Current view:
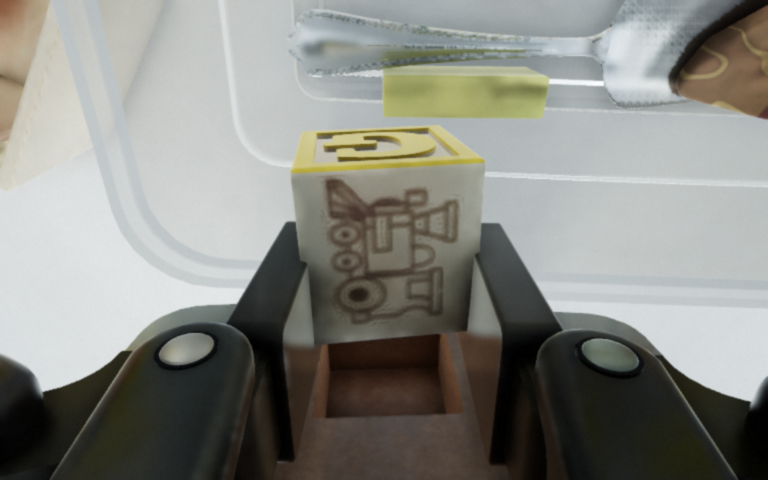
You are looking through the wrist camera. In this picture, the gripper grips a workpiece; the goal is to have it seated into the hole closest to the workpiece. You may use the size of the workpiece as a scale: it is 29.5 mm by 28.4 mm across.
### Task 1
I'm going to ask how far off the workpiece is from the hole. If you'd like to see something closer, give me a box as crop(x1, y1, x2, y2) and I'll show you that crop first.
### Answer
crop(230, 60, 650, 480)
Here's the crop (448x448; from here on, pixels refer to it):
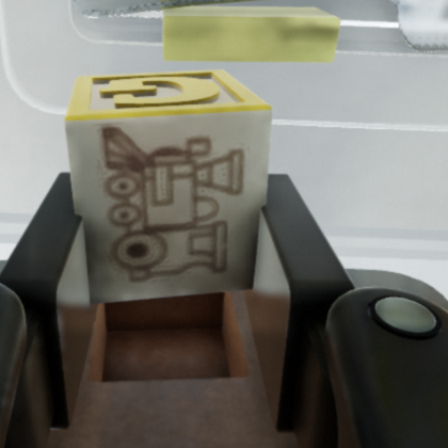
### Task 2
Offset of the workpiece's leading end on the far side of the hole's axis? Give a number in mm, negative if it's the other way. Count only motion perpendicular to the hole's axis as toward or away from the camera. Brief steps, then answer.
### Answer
Leading end at [164, 250], hole at [166, 318]
Gap along the axis ≈ 17.8 mm
Pushed straight in, it lands at [164, 320]
Its miss has a component of 1.8 px toward the camera
Scale that way ≈ 3.49 px/mm
Offset = 1.8 / 3.49 = 0.5 mm
Answer: -0.5
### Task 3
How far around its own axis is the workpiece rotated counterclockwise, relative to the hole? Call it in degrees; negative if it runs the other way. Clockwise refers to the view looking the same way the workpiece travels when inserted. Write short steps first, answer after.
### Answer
Across its leading end, its midline runs from [88, 256] to [238, 244]
Matched to the hole, that would run from [88, 253] to [239, 247]
So it's rolled about 5° counterclockwise
Answer: +5
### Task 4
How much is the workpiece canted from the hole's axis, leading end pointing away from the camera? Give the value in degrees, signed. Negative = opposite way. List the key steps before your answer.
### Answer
If it were straight, the workpiece would be seen about 54° from end-on
It's seen about 58° from end-on
Its tail end leans 58 - 54 = 4° away from the camera, so its leading end points toward the camera
Answer: -4
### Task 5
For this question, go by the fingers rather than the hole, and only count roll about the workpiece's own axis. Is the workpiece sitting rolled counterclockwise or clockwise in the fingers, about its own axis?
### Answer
counterclockwise
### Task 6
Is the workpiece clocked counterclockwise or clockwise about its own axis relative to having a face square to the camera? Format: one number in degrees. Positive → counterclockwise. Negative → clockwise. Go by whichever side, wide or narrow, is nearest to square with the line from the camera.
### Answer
+6
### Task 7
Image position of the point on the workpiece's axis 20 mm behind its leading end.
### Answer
[161, 149]
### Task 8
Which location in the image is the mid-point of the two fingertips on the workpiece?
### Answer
[173, 222]
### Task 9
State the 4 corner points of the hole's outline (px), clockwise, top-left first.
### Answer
[101, 274], [225, 271], [250, 377], [87, 382]
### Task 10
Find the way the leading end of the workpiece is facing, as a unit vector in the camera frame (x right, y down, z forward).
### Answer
[0.02, 0.91, 0.42]
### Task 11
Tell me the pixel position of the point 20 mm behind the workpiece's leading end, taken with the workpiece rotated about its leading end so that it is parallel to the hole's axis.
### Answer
[163, 153]
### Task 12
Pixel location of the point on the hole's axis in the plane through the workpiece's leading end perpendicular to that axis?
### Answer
[165, 248]
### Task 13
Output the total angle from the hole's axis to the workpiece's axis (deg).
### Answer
4
